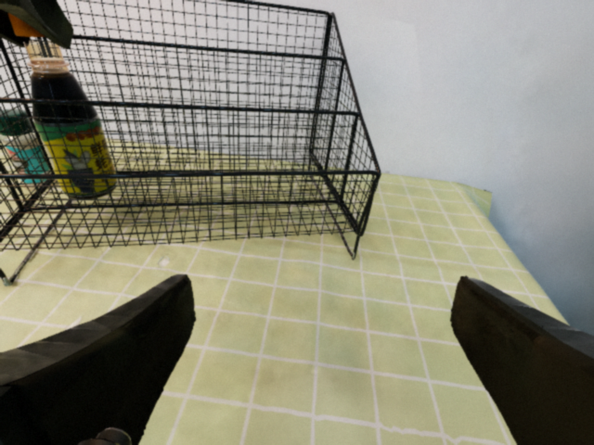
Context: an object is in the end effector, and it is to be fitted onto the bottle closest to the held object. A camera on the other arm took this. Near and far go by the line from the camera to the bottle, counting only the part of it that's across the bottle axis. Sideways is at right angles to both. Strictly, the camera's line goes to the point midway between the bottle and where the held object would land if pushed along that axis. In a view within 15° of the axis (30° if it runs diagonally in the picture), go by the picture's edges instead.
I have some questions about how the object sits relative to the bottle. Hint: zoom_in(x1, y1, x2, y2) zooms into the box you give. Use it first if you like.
zoom_in(0, 0, 100, 100)
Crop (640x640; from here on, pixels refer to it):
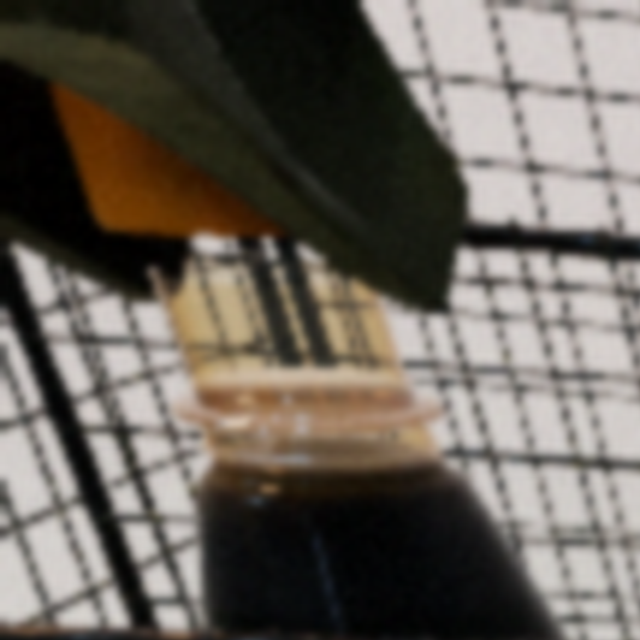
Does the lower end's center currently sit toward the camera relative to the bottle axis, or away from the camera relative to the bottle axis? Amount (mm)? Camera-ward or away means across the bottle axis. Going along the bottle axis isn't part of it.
Can't tell exactly from this view: somewhere between 16.0 mm toward and 2.0 mm away. A closer look or another angle would help.
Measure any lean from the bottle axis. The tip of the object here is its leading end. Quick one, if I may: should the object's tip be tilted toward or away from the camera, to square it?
Away
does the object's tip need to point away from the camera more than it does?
yes
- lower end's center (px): (247, 227)
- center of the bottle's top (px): (303, 383)
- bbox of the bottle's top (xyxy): [188, 367, 412, 400]
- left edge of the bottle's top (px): (188, 383)
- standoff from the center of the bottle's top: 19.9 mm
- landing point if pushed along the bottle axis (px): (304, 391)
